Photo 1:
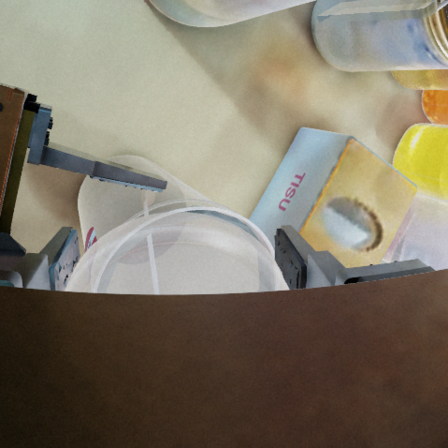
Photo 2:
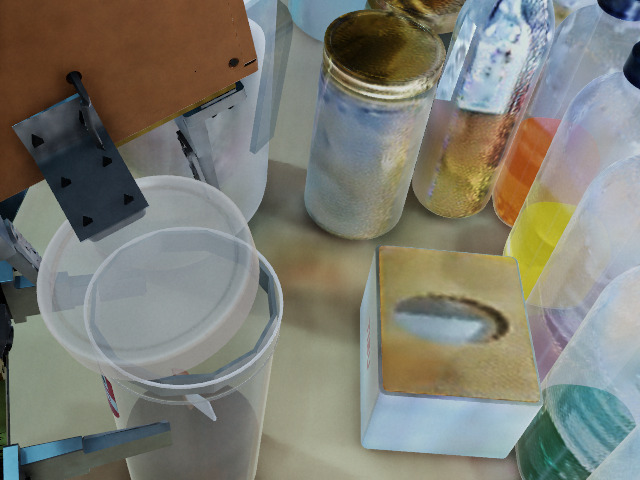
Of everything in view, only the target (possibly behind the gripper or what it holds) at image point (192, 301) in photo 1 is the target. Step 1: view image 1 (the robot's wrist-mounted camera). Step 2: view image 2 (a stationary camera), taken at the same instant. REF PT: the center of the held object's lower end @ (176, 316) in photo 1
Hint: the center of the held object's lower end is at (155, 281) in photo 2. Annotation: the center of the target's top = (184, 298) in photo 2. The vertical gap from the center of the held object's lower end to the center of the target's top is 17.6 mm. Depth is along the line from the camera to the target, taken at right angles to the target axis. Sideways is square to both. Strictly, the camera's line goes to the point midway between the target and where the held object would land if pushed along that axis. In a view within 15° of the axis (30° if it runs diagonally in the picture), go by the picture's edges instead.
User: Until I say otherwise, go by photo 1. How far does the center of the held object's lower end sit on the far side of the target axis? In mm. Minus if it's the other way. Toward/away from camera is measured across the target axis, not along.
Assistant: -9
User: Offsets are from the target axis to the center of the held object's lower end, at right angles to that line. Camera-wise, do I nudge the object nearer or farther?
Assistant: farther
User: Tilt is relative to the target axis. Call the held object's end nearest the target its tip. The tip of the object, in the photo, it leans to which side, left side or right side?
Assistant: right
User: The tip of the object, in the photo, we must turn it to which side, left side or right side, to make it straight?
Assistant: left
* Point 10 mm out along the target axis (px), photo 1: (198, 311)
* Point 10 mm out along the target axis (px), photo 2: (184, 286)
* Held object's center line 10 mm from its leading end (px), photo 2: (148, 270)
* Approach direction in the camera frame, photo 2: [-0.10, 0.64, 0.76]
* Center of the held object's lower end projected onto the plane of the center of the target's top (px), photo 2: (157, 303)
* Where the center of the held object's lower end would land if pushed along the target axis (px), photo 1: (166, 298)
